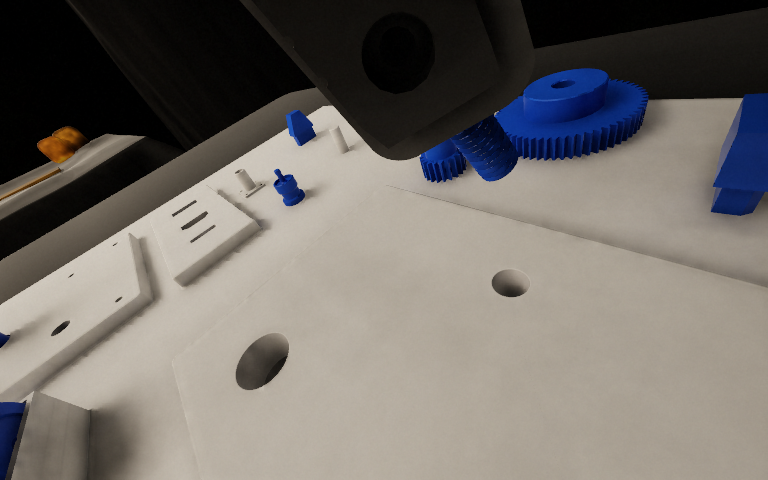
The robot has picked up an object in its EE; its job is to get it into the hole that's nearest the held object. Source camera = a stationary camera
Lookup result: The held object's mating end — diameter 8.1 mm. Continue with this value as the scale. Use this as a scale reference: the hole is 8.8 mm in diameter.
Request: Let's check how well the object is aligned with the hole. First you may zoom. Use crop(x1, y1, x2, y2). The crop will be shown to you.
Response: crop(330, 50, 610, 330)
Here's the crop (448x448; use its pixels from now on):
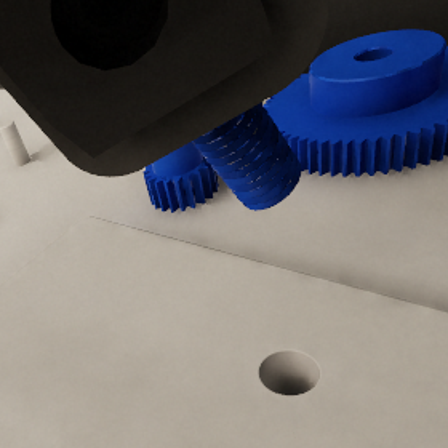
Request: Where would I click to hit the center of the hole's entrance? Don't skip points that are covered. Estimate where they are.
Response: (288, 371)
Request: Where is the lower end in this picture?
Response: (269, 183)
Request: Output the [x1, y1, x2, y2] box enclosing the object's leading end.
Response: [239, 155, 302, 210]
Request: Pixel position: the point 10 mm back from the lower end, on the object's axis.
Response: (231, 130)
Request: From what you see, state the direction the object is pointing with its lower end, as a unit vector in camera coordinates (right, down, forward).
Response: [0.67, 0.44, 0.59]
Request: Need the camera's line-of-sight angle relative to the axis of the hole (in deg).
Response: 38°
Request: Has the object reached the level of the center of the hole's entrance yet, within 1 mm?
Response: no
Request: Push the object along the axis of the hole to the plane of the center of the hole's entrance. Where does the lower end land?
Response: (284, 351)
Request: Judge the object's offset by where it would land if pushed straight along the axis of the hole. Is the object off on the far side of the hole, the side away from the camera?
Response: Yes
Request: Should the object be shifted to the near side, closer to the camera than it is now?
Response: Yes
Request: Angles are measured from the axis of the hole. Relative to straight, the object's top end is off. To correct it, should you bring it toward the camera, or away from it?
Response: away
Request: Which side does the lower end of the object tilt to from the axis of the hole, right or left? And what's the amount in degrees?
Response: right, 20°
